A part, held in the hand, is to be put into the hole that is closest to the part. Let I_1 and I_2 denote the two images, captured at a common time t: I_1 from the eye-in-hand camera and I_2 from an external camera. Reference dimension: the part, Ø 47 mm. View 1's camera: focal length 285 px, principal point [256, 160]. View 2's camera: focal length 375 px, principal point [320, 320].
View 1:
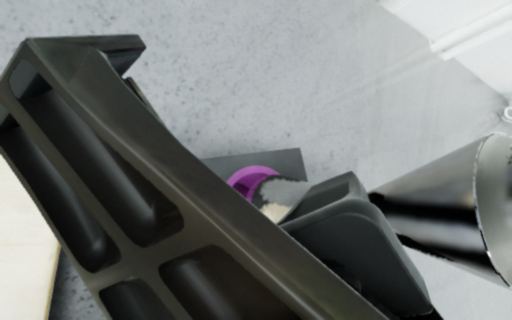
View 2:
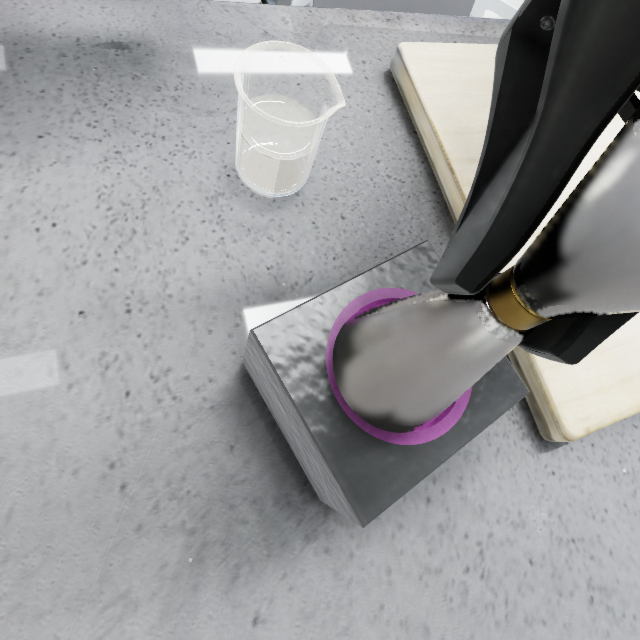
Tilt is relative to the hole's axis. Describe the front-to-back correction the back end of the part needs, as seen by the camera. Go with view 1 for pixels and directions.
Leaning away from the camera
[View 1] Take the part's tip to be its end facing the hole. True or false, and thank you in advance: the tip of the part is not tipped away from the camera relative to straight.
False
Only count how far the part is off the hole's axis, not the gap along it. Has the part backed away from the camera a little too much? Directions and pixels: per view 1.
Yes
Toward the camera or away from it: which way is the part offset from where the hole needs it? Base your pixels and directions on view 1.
Away
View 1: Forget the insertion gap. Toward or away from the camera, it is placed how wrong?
Too far away from the camera
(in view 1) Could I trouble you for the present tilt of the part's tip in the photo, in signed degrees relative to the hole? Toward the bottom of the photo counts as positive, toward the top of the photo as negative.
-3°
